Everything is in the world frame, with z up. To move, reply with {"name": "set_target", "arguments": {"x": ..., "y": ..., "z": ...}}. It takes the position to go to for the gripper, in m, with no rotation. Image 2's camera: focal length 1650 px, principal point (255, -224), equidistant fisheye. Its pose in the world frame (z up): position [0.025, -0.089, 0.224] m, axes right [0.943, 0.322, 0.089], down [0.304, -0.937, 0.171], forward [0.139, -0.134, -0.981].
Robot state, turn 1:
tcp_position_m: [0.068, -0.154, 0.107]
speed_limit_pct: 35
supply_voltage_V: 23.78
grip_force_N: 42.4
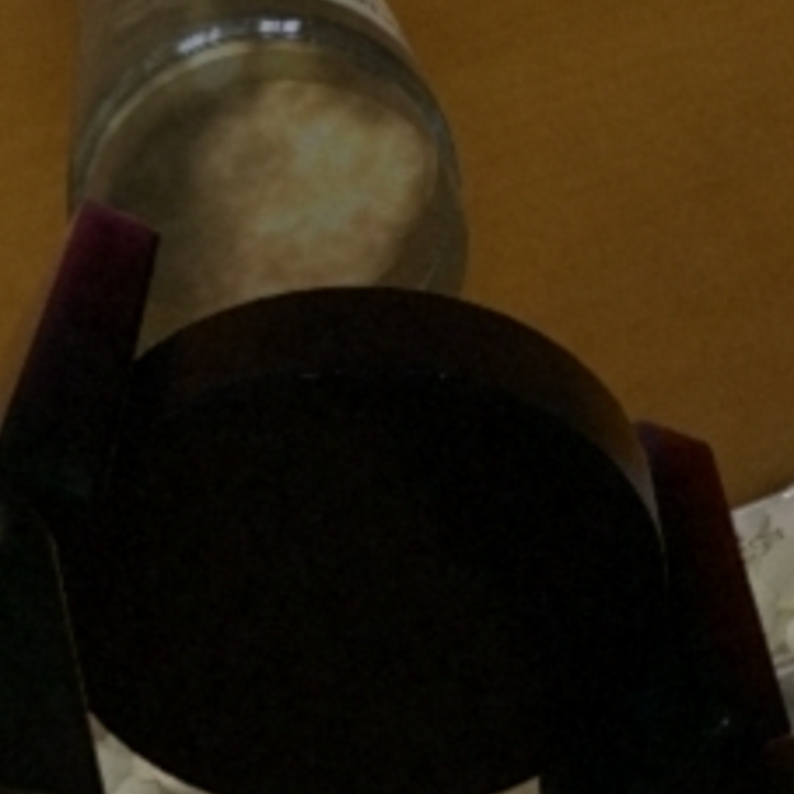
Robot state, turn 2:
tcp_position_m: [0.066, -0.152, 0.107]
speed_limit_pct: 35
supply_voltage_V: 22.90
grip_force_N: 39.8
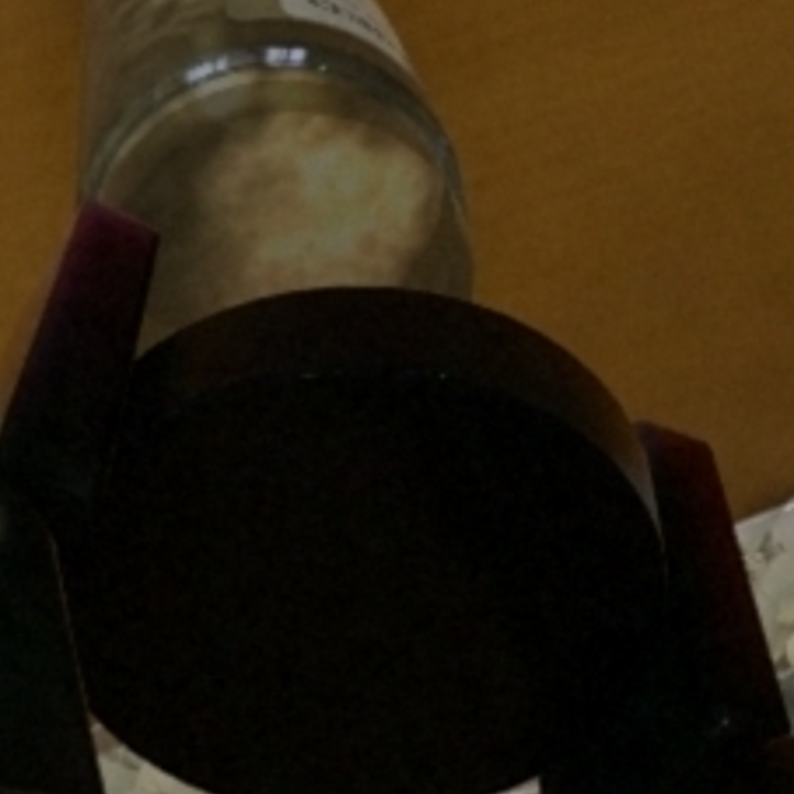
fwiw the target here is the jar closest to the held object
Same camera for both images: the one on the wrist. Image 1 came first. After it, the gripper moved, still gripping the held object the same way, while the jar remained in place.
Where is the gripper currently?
[0.066, -0.152, 0.107]
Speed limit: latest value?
35%
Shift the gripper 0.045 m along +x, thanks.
{"name": "set_target", "arguments": {"x": 0.111, "y": -0.152, "z": 0.107}}
